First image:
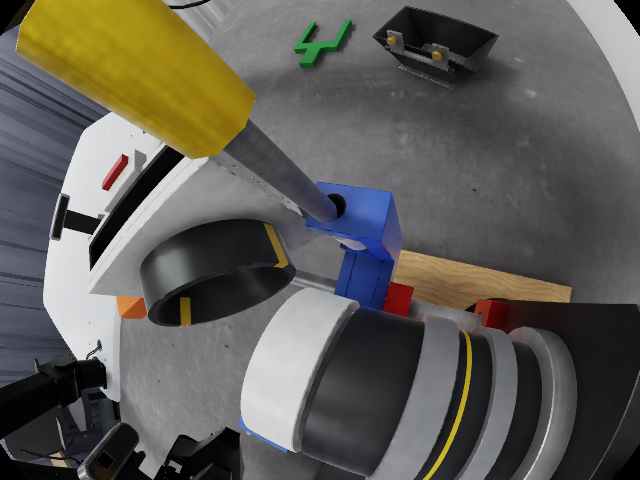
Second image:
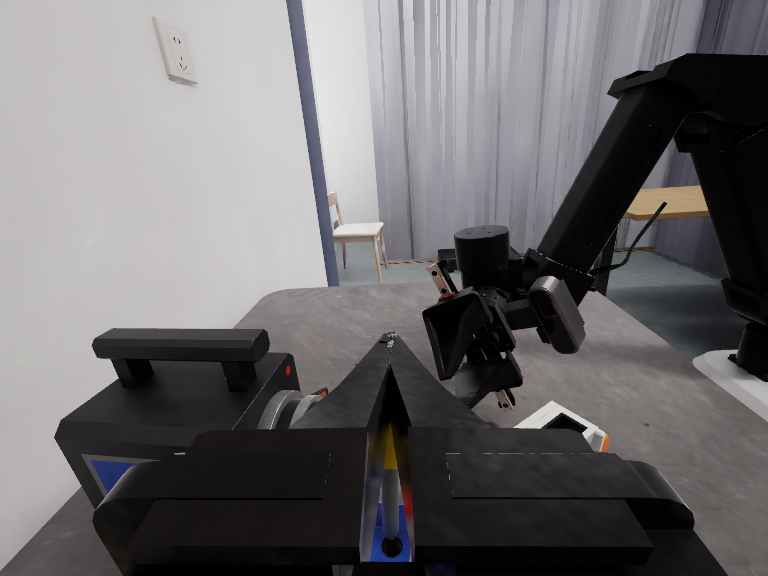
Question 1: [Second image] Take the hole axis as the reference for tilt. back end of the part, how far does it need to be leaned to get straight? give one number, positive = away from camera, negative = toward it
+2°
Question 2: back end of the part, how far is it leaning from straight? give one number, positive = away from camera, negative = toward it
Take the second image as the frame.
-2°
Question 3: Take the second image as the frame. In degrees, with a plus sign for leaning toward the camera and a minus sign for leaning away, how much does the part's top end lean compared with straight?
+2°
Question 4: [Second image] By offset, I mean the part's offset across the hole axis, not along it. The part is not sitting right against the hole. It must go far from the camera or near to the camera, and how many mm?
Near to the camera, by 3.7 mm.
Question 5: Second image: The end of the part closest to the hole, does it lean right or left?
It leans left.
